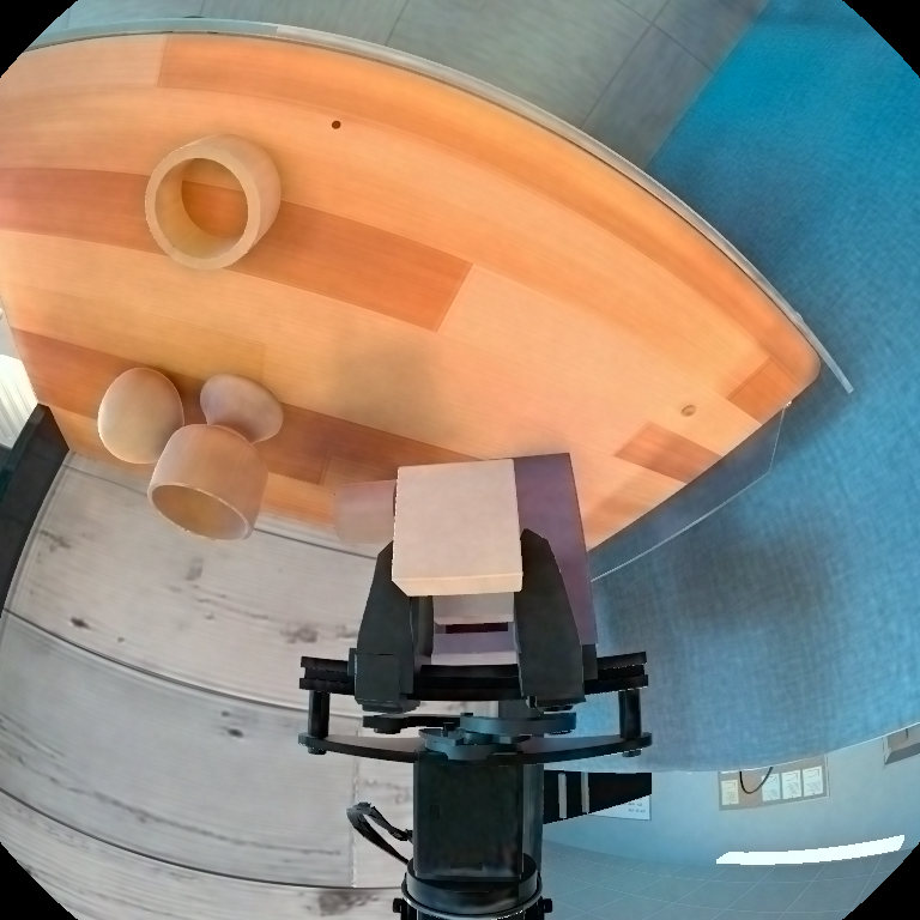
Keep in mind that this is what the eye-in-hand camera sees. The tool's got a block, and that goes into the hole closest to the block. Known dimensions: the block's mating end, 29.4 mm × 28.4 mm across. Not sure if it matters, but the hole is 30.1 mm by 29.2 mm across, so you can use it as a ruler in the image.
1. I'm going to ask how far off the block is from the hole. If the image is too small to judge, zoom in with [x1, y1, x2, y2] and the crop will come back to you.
[360, 410, 630, 680]
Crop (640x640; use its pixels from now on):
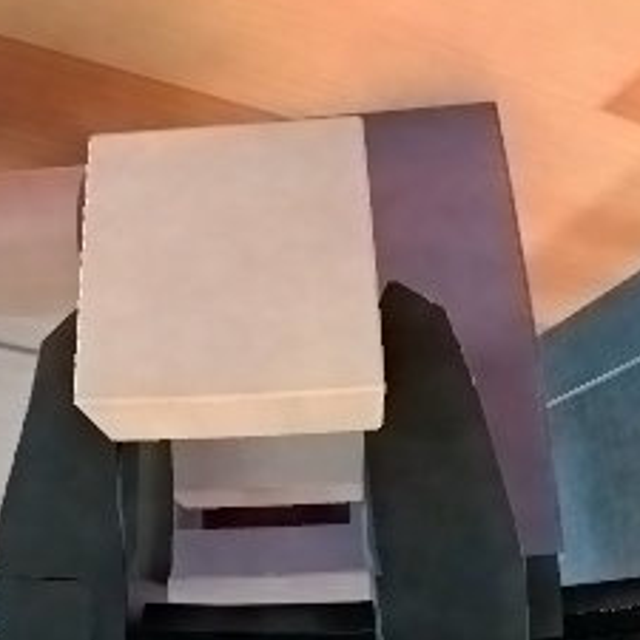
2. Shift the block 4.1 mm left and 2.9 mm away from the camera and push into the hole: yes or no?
No. Tilt the block's back end 6 degrees away from the camera, pivoting on its leading end. Then make that move, and push it straight in.
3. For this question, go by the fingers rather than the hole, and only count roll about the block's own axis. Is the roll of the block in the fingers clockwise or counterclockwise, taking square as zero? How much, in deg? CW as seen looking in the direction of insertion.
counterclockwise, 1 degree
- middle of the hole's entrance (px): (261, 443)
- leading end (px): (276, 412)
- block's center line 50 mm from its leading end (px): (237, 295)
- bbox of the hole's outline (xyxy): [175, 358, 350, 529]
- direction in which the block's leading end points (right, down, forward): [0.12, 0.52, 0.84]
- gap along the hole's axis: 19.0 mm
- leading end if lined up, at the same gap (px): (245, 405)
